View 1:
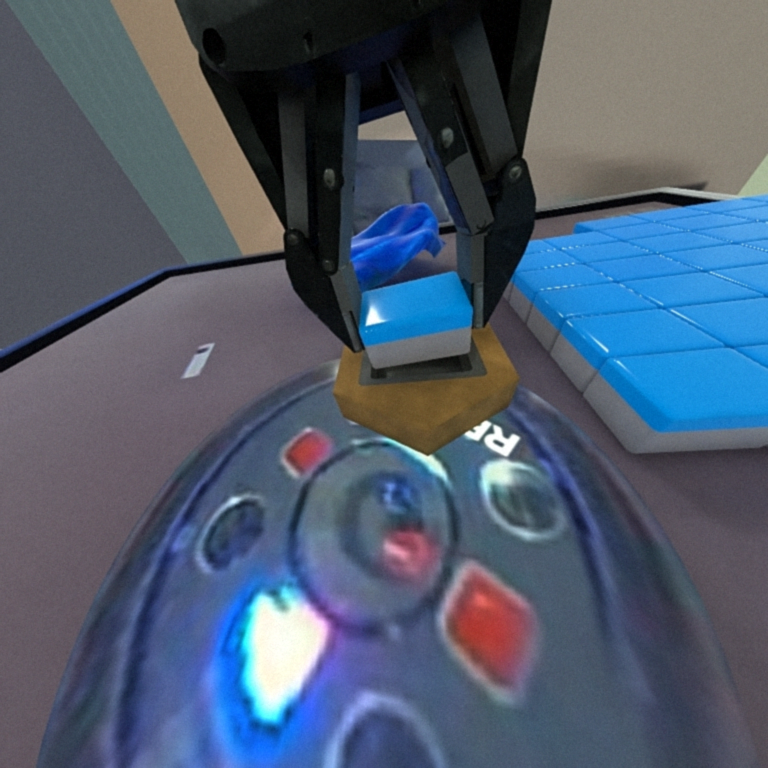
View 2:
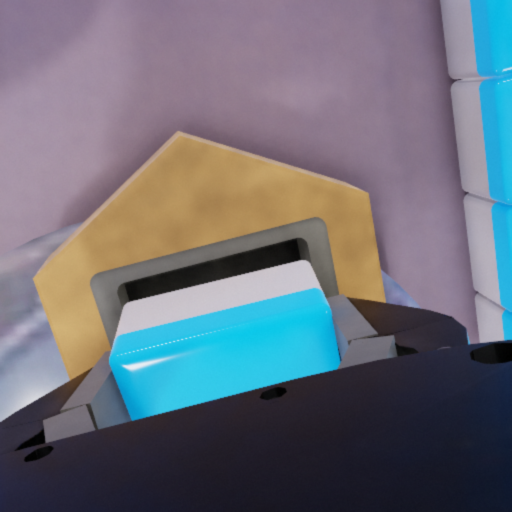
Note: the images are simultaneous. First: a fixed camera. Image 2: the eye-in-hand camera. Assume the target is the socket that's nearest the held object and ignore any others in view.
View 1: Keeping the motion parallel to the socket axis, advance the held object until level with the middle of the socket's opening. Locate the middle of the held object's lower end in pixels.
[417, 352]
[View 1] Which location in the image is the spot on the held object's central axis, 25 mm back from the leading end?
[410, 302]
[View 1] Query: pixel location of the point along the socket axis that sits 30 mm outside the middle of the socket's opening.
[415, 305]
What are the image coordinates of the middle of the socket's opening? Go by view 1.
[417, 352]
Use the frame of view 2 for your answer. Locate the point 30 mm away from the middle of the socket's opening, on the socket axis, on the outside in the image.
[242, 372]
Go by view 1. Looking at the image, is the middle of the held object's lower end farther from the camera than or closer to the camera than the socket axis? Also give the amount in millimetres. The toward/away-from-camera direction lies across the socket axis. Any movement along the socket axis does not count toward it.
0.0 mm
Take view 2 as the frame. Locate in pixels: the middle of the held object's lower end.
[231, 336]
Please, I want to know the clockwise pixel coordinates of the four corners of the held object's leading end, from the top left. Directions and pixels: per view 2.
[121, 301], [309, 256], [331, 367], [160, 409]
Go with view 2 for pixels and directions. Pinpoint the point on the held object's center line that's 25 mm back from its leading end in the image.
[236, 391]
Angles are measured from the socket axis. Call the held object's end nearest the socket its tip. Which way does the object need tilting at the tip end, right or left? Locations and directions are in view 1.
Left
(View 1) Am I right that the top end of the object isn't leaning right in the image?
Yes
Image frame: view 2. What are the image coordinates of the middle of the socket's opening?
[228, 324]
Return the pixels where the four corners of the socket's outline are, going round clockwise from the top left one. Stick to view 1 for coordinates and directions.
[374, 337], [458, 328], [473, 370], [370, 379]
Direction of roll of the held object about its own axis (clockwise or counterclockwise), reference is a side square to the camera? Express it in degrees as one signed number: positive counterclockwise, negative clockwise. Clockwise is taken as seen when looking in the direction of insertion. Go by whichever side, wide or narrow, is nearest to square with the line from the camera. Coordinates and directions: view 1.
0
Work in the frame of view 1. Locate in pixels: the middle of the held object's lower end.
[416, 340]
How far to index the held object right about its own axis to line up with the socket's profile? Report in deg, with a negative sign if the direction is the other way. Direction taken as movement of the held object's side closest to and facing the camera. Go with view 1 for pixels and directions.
-1
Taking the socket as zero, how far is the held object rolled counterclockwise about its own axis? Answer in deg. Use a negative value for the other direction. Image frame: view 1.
1
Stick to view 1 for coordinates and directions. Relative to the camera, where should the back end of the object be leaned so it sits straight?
Away from the camera
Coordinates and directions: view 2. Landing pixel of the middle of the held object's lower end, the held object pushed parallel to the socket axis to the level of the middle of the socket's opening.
[227, 324]
